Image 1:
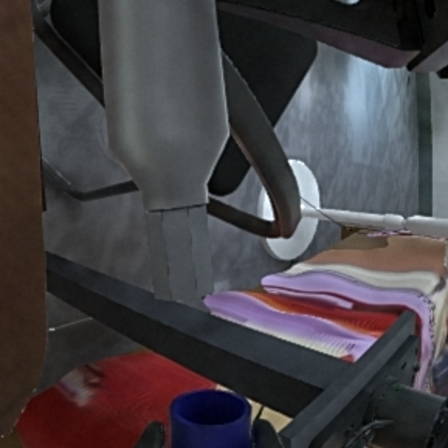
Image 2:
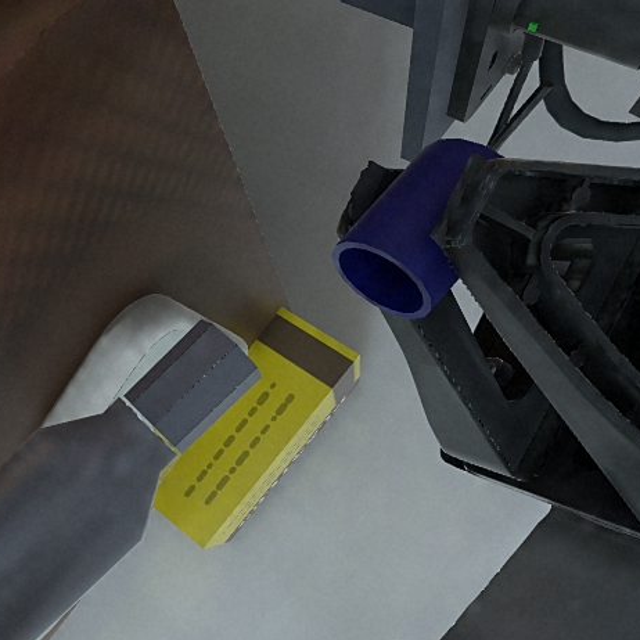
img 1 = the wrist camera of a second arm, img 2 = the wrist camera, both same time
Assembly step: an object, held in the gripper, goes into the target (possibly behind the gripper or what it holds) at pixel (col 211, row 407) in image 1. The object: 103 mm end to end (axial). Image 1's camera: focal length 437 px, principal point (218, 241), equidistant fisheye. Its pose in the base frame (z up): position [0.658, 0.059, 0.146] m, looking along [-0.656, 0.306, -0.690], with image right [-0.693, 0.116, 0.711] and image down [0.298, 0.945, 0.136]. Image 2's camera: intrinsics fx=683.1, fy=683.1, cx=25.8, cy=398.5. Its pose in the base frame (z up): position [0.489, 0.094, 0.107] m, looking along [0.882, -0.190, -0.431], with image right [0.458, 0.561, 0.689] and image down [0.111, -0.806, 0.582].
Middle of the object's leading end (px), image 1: (184, 292)
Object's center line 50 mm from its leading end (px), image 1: (160, 63)
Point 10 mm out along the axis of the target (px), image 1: (211, 365)
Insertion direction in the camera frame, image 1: [-0.02, 0.99, 0.12]
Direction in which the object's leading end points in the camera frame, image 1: [0.10, 0.99, 0.12]
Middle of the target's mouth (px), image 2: (379, 280)
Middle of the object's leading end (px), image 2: (231, 347)
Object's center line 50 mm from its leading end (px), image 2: (21, 552)
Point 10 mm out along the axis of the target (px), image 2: (337, 326)
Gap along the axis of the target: 23.5 mm
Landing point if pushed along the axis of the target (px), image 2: (326, 244)
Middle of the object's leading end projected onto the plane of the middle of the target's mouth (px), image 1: (184, 390)

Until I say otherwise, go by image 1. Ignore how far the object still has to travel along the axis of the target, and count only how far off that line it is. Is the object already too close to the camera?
No

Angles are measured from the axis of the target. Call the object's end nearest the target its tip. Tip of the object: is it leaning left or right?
Right.
